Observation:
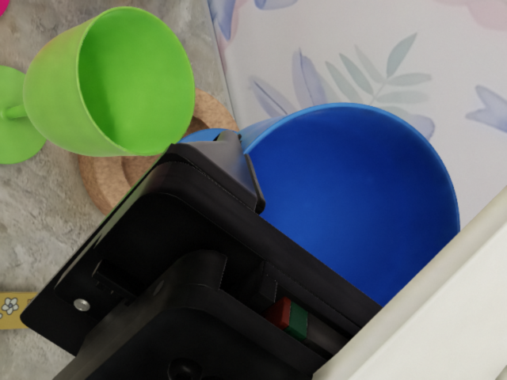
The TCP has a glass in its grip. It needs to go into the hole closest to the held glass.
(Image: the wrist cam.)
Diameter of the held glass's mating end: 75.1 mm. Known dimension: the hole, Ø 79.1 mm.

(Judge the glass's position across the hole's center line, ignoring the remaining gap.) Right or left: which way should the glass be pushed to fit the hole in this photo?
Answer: It should be pushed to the left.

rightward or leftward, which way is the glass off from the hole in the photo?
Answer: rightward

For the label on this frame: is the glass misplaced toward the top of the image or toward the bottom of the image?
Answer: Bottom

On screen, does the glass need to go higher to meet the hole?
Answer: Yes

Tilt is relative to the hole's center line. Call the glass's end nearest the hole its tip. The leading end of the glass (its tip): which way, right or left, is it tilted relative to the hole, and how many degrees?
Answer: Left, 3.4°

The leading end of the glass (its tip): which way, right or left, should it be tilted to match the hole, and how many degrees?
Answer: Right, 3.4°

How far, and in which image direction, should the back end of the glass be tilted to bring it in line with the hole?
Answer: 3.4° to the left

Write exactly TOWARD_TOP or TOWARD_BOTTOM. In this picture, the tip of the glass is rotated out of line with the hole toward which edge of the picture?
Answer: TOWARD_BOTTOM
